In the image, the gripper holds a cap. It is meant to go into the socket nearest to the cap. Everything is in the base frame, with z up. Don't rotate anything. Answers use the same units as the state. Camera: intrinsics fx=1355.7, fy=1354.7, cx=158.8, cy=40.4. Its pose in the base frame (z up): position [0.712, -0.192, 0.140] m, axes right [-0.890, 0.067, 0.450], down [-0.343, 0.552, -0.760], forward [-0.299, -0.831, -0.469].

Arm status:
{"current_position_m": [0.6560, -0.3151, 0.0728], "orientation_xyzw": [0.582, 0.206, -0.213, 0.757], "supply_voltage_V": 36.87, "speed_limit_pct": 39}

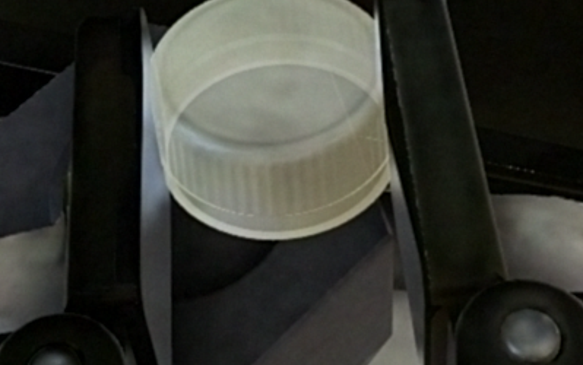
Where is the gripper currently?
[0.6560, -0.3151, 0.0728]
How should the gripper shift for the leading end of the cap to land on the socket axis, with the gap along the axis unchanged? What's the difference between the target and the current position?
[0.0105, -0.0003, -0.0076]
